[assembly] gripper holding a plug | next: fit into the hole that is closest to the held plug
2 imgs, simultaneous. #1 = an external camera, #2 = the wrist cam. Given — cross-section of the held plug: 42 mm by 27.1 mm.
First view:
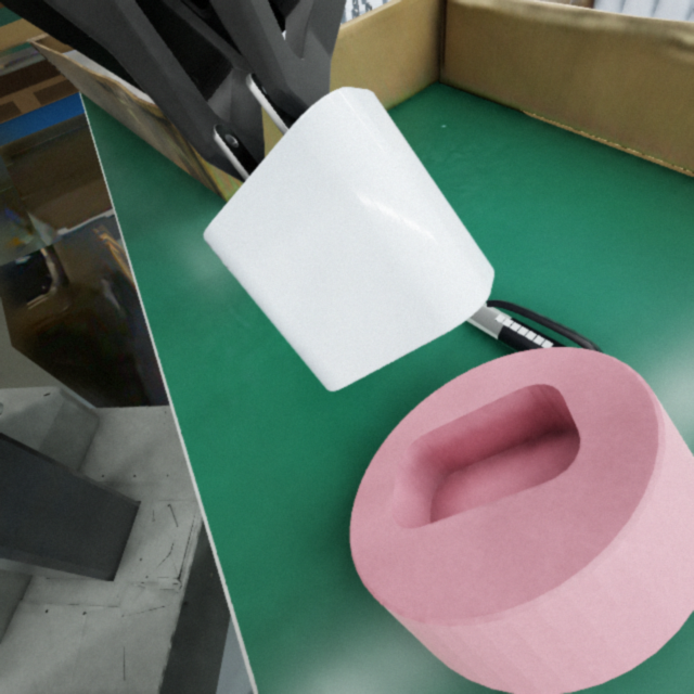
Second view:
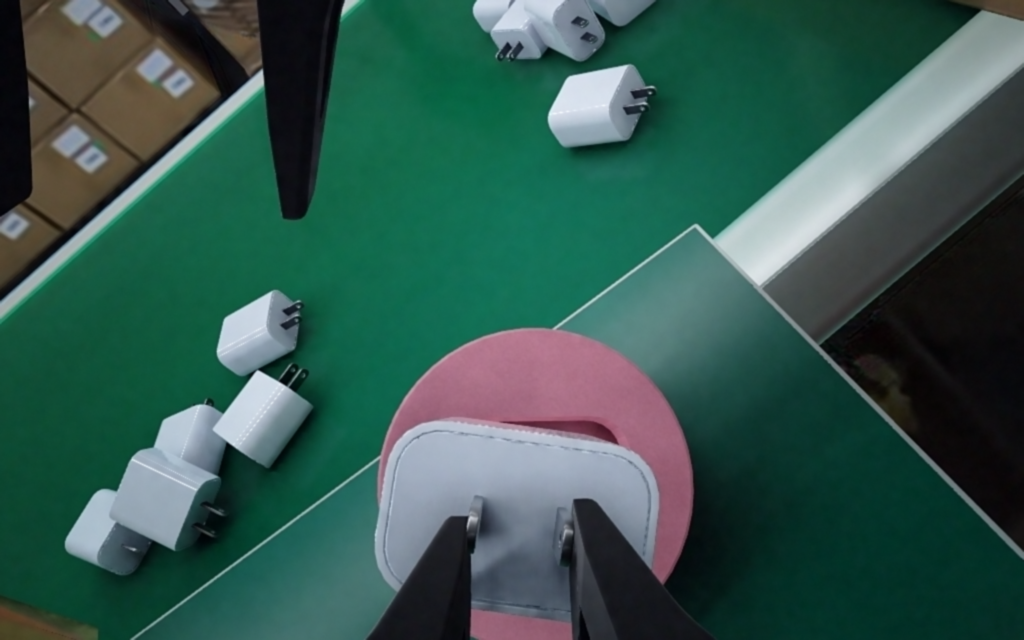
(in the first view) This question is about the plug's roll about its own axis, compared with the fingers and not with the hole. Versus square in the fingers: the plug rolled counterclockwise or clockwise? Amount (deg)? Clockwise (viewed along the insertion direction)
Clockwise, 8.1°

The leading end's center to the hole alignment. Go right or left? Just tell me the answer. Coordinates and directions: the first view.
Left

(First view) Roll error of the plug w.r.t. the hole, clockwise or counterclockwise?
Clockwise

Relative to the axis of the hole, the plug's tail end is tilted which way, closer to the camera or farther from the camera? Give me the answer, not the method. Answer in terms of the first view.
Farther

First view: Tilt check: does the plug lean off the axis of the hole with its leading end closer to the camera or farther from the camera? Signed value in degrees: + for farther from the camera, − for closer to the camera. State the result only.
-4.4

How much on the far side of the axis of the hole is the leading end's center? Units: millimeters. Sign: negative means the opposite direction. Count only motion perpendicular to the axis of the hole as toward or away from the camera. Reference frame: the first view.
-0.7
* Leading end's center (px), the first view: [408, 334]
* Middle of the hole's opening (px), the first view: [472, 453]
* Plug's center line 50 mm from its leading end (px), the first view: [260, 137]
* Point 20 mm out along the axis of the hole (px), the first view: [425, 394]
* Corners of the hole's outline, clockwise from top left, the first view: [400, 445], [552, 373], [594, 465], [387, 538]
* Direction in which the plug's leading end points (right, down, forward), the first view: [0.61, 0.77, 0.17]
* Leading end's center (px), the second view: [514, 492]
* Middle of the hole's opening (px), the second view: [535, 483]
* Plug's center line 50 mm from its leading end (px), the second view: [518, 530]
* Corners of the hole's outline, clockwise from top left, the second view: [439, 418], [629, 415], [635, 550], [438, 553]
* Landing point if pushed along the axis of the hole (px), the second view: [513, 489]
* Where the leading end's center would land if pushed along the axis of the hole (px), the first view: [492, 440]

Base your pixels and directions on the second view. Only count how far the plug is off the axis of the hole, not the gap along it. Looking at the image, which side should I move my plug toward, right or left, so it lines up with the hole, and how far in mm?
Right, 5.4 mm

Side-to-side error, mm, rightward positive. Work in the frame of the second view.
-5.4 mm
